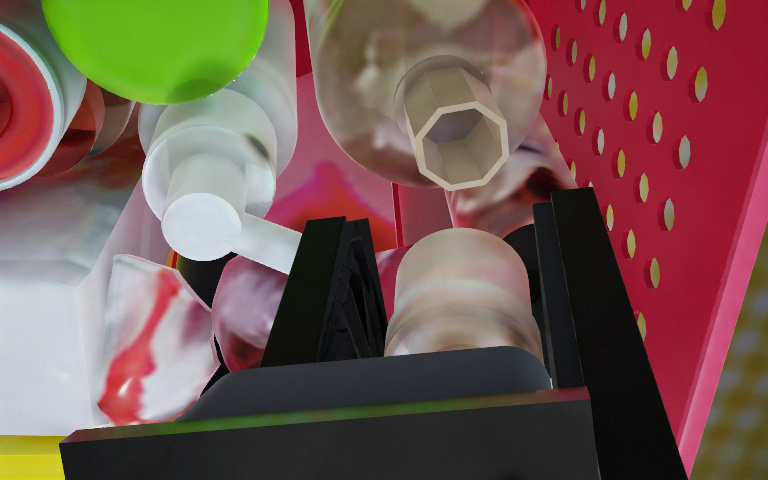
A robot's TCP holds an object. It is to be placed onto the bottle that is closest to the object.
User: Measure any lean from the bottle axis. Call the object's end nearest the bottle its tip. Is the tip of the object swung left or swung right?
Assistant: It's swung right.

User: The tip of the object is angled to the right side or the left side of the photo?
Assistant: It is angled to the right side.

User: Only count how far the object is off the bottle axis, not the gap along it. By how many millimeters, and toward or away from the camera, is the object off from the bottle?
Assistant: 10 mm away from the camera.
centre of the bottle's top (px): (462, 148)
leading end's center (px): (461, 285)
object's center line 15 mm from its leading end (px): (459, 334)
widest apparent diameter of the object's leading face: 133 px
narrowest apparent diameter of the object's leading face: 111 px
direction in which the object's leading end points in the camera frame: [0.10, -0.49, 0.86]
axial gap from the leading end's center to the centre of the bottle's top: 32 mm
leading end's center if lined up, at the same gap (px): (493, 222)
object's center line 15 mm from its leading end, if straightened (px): (477, 334)
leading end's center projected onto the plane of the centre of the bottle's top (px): (436, 204)
